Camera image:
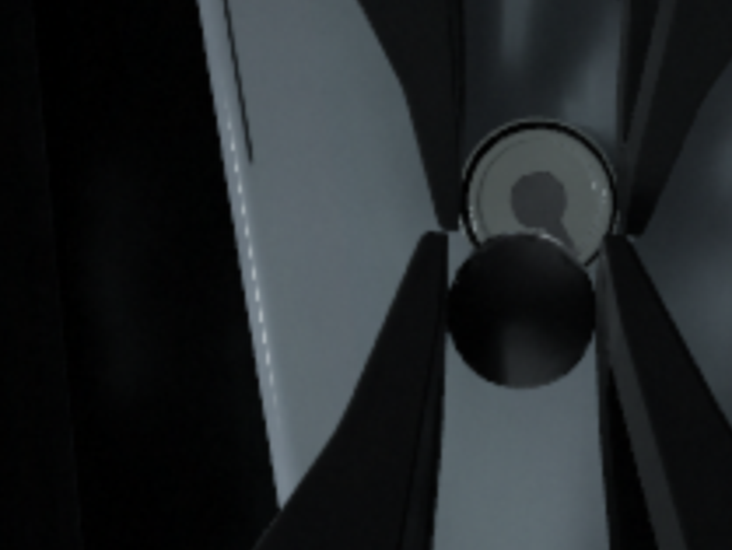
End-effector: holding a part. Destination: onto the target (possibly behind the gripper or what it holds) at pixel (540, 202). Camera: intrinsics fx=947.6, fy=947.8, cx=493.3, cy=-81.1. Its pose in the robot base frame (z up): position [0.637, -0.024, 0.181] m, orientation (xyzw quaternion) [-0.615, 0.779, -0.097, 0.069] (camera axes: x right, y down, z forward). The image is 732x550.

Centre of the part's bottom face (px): x=521, y=305
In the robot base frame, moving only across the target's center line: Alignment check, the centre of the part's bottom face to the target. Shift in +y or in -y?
-y
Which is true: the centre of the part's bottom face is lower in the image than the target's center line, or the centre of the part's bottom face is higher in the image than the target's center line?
Lower
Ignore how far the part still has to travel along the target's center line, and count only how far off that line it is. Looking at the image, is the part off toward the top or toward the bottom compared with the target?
It's off toward the bottom of the image.
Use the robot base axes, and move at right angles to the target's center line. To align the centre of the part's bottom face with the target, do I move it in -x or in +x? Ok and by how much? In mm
+x, 10.1 mm
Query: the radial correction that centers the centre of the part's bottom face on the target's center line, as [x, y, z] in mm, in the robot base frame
[10.1, -7.4, 0.0]
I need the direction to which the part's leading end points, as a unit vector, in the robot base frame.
[0.13, -0.03, -0.99]
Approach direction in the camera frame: [-0.01, 0.24, 0.97]
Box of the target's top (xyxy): [468, 128, 612, 278]
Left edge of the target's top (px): x=467, y=202
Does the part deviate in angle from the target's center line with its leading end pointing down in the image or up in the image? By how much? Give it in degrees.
Can't tell exactly from this view: probably between 28 degrees up and 16 degrees down. A closer look or another angle would help.
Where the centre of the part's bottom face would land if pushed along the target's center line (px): x=512, y=272
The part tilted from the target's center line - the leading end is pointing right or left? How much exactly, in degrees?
Hard to tell from this view: probably between 10 degrees left and 35 degrees right. A closer look or another angle would help.
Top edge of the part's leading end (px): x=520, y=229
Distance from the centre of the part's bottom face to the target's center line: 12.5 mm
